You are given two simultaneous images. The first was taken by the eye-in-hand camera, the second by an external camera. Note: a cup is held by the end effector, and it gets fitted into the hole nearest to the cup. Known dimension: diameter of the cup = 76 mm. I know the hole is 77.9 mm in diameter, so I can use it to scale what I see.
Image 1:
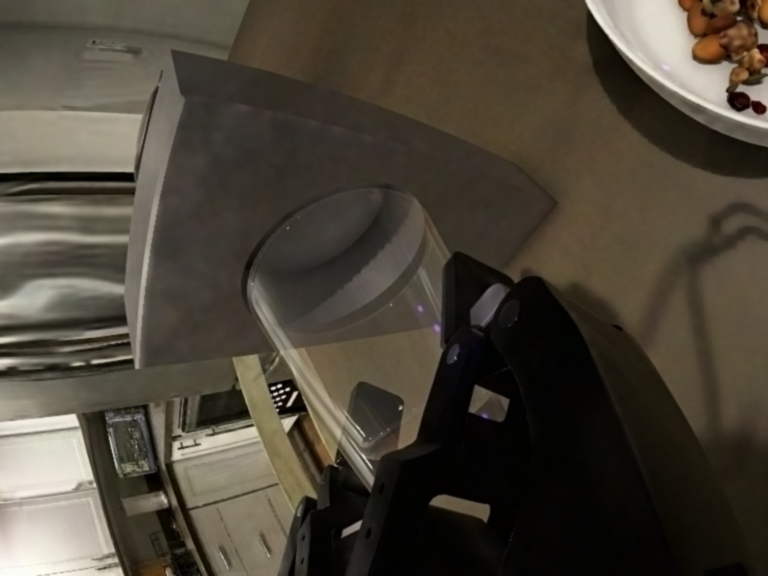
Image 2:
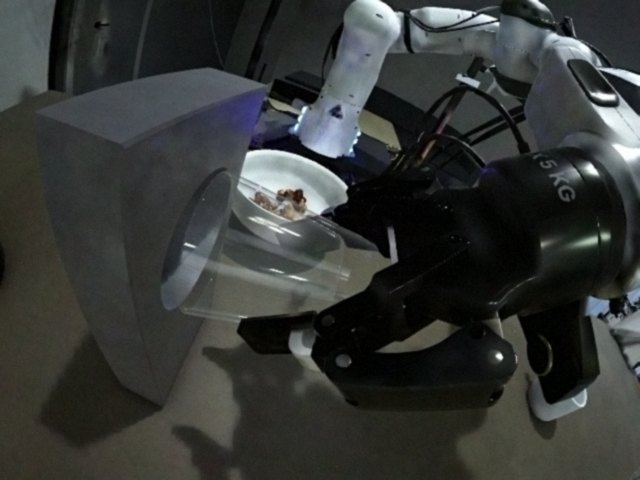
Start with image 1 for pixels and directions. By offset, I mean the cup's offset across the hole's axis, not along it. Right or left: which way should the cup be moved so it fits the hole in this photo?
left
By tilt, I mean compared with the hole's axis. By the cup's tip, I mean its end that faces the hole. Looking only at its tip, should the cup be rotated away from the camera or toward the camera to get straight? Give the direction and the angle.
Toward the camera, 5°
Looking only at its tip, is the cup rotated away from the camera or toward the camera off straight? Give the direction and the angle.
Away from the camera, 5°
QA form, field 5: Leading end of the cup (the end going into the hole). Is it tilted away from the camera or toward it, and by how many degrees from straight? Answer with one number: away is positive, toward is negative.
5°
